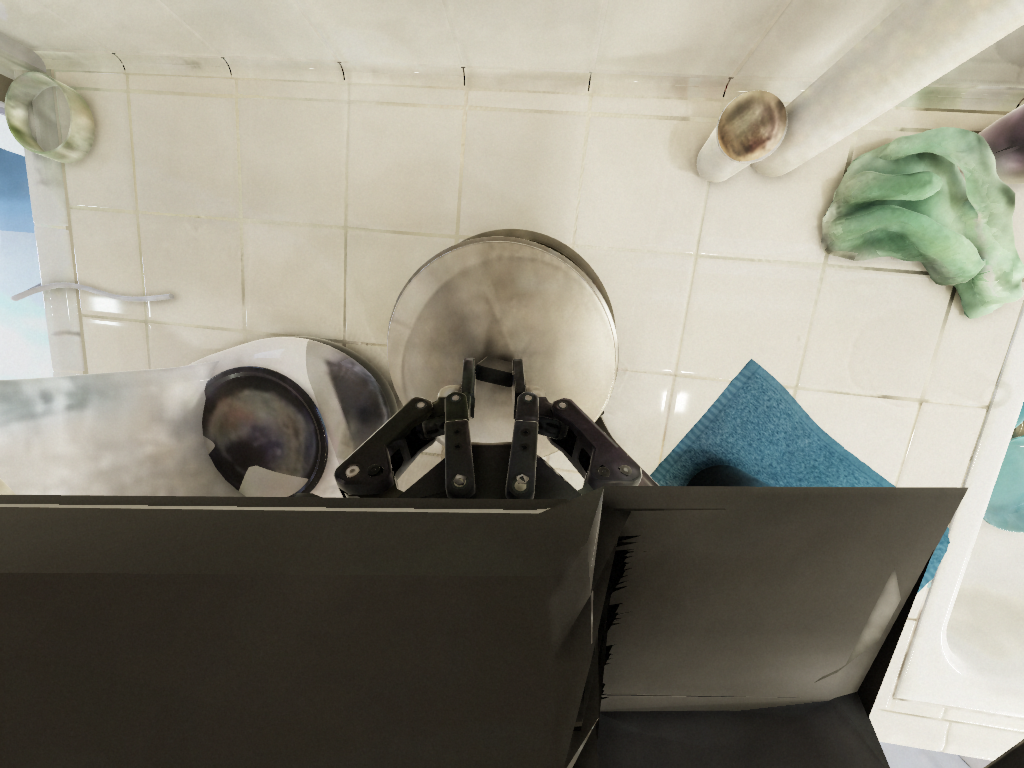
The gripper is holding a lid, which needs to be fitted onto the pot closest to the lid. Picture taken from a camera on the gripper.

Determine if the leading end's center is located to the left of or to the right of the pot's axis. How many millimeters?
left, 3.9 mm

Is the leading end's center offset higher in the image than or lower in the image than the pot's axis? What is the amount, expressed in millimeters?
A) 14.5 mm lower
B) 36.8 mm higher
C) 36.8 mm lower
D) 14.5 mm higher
A

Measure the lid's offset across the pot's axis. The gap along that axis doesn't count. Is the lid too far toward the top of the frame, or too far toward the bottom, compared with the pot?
Too far toward the bottom

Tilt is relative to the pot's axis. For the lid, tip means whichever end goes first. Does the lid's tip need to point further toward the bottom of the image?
Yes

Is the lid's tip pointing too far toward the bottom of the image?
No
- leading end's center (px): (500, 362)
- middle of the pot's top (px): (507, 342)
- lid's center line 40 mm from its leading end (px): (493, 377)
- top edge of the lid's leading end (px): (497, 235)
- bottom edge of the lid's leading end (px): (503, 462)
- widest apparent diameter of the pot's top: 216 px
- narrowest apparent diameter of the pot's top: 211 px
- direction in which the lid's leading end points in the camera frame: [0.07, -0.32, 0.95]
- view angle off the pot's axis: 5.6°

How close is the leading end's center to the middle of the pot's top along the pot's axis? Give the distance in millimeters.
Unclear from nearly end-on: probably 3 to 31 mm. A look from the side would settle it.
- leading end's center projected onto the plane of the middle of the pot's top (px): (503, 360)
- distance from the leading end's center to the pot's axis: 15.0 mm
